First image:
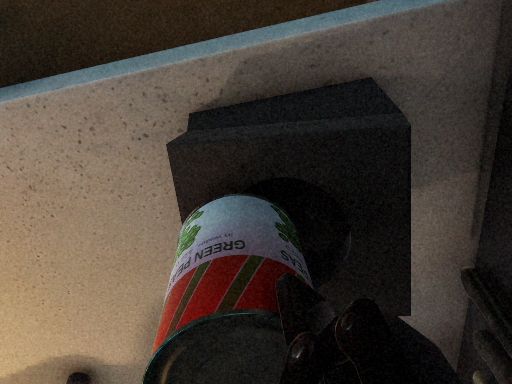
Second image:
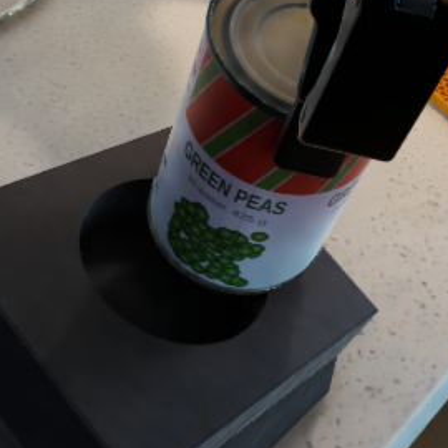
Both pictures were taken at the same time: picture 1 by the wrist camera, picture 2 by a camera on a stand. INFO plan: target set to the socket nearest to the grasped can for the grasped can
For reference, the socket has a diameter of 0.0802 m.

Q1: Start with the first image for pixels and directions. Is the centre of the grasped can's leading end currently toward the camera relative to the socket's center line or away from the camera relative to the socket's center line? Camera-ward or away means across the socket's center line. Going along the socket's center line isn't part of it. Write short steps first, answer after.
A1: The first image: leading end at [238, 248], socket at [285, 237]
The second image: leading end at [238, 214], socket at [179, 256]
Let g be the gap along the axis, d the offset away from the first image's camera, and s the offset to the right in the first image
s ≈ -24.8 mm
In the first image it looks 14.7 mm out along the axis: 0.47 g + 0.88 d + 0.09 s = 14.7
In the second image it looks 27.5 mm out along the axis: 0.69 g + 0.54 d - 0.49 s = 27.5
Solving: g = 12.3 mm, d = 12.6 mm
So: Away
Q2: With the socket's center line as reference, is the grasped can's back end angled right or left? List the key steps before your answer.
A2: Leading end at [238, 248]
50 mm back along its center line: [240, 296]
If it were straight, that would be at [215, 294]
The difference has a component of 23.6 px right
At about 1.97 px/mm, that's 23.6 / 1.97 = 12.0 mm
Its back end leans asin(12.0 / 50) = 14° that way, so its leading end points left
So: Right
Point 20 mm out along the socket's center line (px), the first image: [281, 253]
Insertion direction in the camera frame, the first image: [0.20, -0.35, 0.91]
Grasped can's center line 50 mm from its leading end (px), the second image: [269, 144]
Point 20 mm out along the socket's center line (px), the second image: [200, 227]
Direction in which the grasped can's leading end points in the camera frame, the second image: [-0.38, 0.63, 0.68]
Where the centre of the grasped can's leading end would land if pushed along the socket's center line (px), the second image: [225, 232]
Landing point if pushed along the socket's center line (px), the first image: [243, 238]
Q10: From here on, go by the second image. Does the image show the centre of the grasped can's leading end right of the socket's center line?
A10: Yes
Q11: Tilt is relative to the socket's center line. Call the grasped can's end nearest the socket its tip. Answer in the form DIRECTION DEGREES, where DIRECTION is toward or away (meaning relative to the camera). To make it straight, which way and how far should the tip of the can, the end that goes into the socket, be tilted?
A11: toward 13
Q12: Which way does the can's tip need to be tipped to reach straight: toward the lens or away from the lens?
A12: Toward the lens, by 13°.
